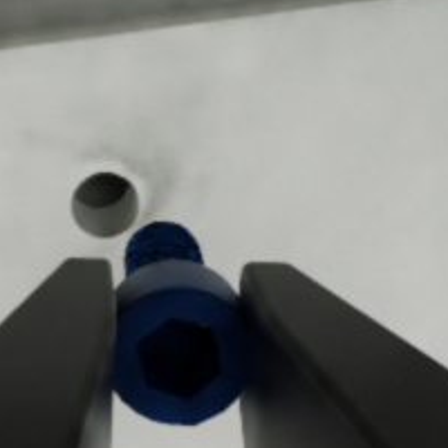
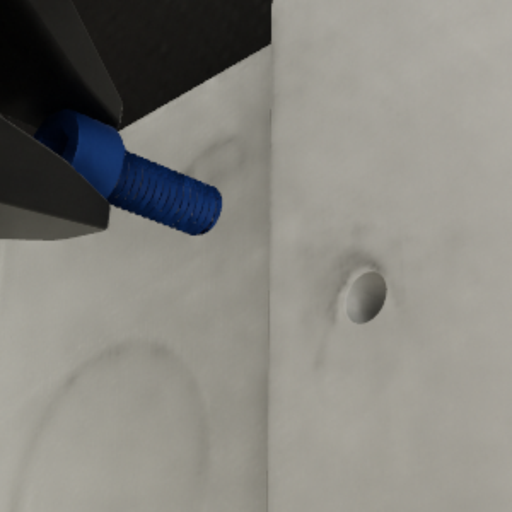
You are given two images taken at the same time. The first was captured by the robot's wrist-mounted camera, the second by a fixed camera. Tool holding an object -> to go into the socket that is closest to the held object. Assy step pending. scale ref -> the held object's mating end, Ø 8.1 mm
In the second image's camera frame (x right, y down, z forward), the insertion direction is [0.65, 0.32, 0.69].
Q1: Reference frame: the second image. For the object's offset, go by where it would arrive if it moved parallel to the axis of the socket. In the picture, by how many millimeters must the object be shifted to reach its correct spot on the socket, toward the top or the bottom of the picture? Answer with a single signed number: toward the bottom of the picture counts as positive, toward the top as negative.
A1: +1.2 mm

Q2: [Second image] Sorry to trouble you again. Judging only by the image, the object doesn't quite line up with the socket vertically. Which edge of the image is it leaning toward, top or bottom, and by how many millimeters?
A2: Top, 1.2 mm

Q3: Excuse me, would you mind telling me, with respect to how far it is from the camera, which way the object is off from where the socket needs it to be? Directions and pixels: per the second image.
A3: Too far from the camera

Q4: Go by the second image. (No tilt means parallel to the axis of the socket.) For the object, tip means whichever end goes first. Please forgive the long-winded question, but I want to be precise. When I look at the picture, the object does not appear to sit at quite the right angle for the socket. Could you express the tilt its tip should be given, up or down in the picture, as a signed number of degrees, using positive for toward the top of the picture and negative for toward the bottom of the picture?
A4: -3.7°

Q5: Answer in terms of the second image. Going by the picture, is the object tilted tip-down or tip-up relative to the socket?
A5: tip-up
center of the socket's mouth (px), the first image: (105, 205)
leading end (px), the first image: (162, 256)
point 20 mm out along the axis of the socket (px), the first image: (117, 253)
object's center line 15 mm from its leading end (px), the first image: (170, 305)
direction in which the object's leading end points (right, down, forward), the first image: [0.05, -0.23, 0.97]
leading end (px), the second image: (204, 211)
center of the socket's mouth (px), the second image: (365, 297)
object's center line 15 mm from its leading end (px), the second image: (125, 180)
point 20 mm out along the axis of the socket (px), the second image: (281, 257)
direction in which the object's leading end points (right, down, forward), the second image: [0.66, 0.26, 0.70]
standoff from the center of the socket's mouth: 33.2 mm
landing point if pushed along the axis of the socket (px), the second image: (348, 281)
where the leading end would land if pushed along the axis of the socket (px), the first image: (133, 175)

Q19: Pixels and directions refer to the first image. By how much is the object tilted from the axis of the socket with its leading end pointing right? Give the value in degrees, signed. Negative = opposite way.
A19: 3.2

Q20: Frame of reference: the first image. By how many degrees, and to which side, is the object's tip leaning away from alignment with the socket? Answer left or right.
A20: 3.2 degrees, right
